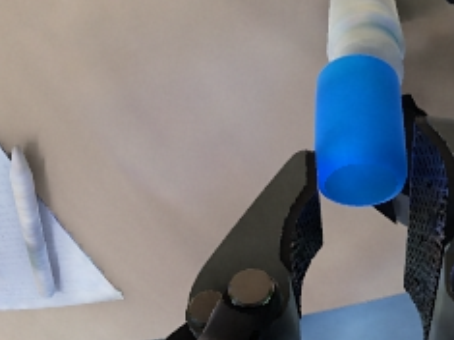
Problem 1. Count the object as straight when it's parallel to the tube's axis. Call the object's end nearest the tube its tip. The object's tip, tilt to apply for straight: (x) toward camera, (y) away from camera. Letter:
y
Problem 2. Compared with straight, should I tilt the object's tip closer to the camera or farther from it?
Farther from the camera.
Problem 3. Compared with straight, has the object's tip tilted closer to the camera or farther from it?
Closer to the camera.
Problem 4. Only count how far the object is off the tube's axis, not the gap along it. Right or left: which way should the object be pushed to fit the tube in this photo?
It should be pushed to the right.
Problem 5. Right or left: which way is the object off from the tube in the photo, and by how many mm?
Left, 3.4 mm
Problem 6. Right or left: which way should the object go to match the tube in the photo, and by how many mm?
Right, 3.4 mm
